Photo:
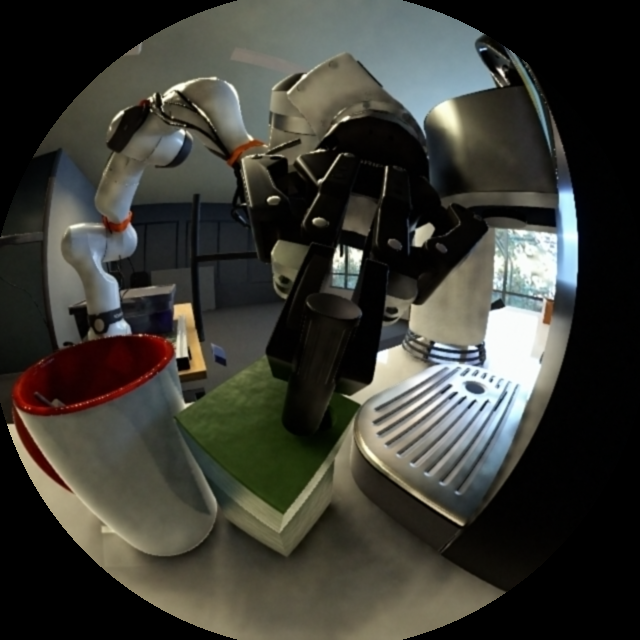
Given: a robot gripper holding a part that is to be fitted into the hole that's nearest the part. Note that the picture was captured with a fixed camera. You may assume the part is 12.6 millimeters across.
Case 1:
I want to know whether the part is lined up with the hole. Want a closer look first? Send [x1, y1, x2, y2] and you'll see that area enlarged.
[150, 270, 390, 510]
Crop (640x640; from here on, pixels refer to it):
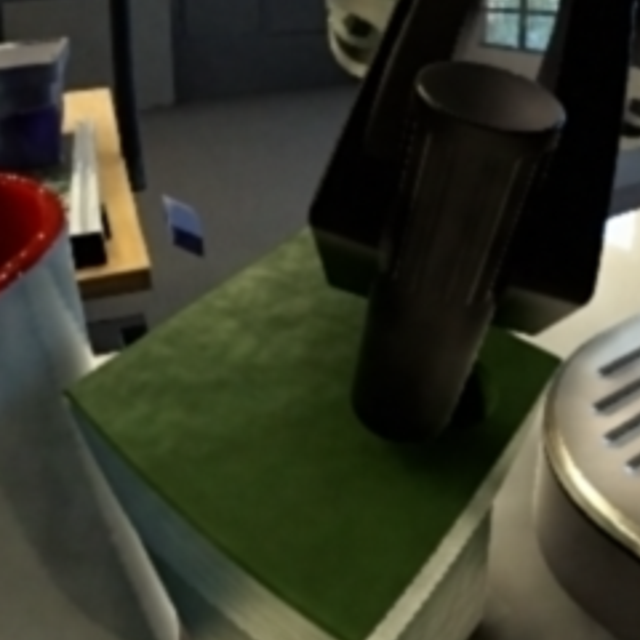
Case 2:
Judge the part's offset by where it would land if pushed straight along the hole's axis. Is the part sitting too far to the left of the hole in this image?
Yes
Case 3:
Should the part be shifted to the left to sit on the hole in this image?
No
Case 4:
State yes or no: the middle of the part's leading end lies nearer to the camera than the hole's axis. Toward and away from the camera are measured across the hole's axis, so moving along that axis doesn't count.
yes
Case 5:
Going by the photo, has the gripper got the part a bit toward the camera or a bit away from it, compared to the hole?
A bit toward the camera, 6.3 mm.
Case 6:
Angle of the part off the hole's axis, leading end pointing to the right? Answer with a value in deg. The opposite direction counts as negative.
-3
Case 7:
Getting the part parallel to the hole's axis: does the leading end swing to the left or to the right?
right
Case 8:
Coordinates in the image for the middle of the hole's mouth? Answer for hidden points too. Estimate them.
(447, 387)
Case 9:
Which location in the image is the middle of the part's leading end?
(401, 401)
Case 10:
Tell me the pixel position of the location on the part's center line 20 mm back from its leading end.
(434, 288)
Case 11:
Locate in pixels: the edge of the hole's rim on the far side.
(455, 350)
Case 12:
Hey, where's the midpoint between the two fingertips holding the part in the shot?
(436, 296)
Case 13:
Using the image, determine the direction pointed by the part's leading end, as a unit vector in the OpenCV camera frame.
[-0.22, 0.85, 0.48]
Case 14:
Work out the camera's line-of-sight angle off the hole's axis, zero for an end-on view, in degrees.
38
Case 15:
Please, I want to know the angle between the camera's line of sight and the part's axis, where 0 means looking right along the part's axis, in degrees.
36
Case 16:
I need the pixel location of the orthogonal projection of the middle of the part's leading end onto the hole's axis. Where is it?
(451, 372)
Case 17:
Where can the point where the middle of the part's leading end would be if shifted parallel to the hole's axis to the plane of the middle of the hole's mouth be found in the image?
(398, 415)
